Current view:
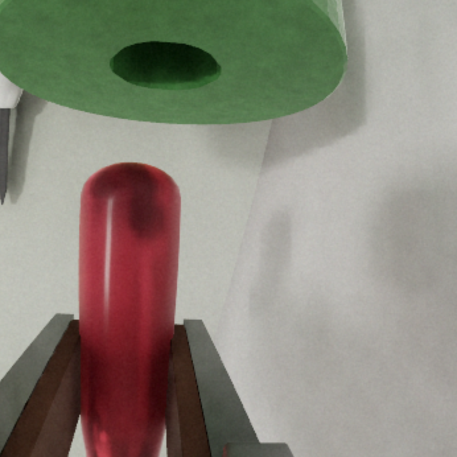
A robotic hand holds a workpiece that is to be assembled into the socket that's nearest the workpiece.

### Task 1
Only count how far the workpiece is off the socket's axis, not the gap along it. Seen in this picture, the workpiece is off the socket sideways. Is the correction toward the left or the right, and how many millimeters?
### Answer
Toward the right, 4.8 mm

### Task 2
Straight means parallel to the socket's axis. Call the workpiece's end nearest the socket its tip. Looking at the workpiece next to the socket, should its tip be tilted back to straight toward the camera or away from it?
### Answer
Its tip should be tilted back away from the camera.

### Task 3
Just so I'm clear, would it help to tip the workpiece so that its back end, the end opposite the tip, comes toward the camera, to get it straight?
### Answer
Yes

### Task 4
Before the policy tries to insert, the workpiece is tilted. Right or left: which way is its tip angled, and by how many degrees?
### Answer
Left, 2 degrees

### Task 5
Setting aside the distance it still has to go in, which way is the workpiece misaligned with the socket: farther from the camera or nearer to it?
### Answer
Nearer
